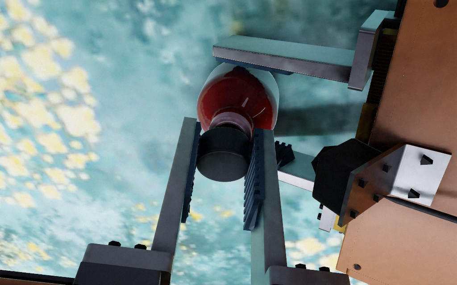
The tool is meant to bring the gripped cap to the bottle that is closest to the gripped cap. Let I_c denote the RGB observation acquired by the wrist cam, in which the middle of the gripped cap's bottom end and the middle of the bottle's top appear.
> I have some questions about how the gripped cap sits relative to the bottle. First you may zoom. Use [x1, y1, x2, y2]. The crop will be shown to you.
[180, 80, 280, 180]
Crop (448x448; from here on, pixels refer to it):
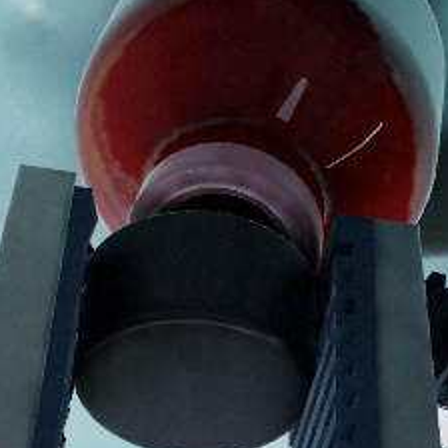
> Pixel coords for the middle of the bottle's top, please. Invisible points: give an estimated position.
(221, 253)
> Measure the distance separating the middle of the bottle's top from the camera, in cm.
17.8 cm
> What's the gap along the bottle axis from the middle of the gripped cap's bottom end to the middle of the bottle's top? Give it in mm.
4.3 mm
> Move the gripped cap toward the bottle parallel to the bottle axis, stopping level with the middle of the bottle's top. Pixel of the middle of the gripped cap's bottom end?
(206, 270)
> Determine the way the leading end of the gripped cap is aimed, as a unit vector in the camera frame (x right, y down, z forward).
[0.05, -0.75, 0.66]
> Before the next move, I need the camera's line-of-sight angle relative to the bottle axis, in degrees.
33
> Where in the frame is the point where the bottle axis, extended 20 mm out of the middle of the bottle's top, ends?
(190, 357)
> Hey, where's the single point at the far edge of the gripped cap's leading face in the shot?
(173, 362)
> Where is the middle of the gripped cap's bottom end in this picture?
(200, 291)
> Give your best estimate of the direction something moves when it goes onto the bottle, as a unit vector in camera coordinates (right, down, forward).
[0.16, -0.53, 0.83]
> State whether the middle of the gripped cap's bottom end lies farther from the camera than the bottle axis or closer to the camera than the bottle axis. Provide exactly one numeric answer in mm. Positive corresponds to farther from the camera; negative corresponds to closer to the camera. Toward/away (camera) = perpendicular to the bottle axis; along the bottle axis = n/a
2.7
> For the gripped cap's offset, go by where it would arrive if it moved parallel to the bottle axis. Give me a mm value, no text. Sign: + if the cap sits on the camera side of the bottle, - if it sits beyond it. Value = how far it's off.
-2.7
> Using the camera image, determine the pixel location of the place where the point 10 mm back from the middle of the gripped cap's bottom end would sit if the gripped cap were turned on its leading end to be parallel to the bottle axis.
(183, 343)
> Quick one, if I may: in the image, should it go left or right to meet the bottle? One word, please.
right
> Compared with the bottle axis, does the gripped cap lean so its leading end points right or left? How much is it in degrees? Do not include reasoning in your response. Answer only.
10 deg left
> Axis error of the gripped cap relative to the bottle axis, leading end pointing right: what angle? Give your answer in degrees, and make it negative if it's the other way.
-10
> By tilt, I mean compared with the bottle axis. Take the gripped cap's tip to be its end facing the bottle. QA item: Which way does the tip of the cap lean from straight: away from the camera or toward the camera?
The tip leans 14° toward the camera.
